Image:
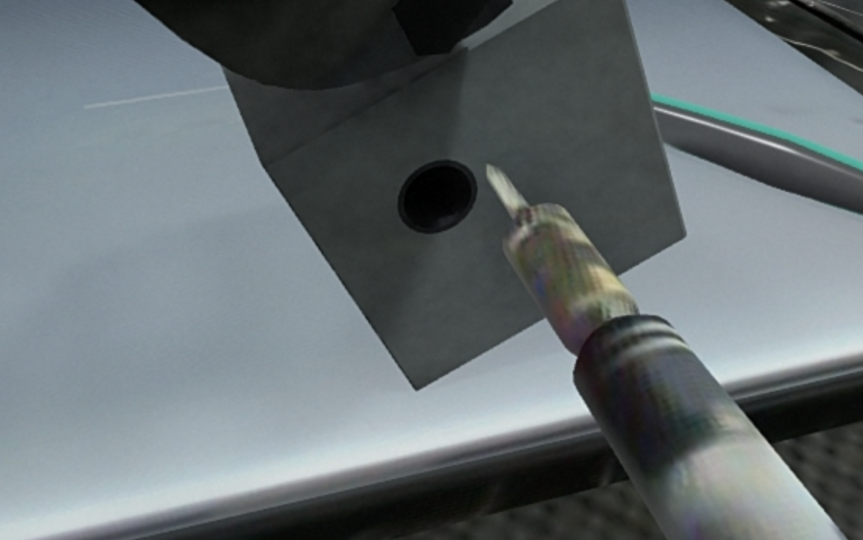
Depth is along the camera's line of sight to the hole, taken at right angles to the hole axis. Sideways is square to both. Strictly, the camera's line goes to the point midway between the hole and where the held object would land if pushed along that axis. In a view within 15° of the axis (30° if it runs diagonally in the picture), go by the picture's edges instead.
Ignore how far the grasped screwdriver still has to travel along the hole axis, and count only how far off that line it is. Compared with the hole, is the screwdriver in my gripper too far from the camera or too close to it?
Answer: It's too close to the camera.
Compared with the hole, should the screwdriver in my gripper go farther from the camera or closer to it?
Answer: It should go farther from the camera.
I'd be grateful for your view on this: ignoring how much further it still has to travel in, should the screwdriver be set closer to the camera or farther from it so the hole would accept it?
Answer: farther
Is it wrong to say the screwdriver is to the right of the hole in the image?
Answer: No
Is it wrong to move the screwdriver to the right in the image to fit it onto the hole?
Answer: Yes
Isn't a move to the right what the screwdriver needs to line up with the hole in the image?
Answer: No
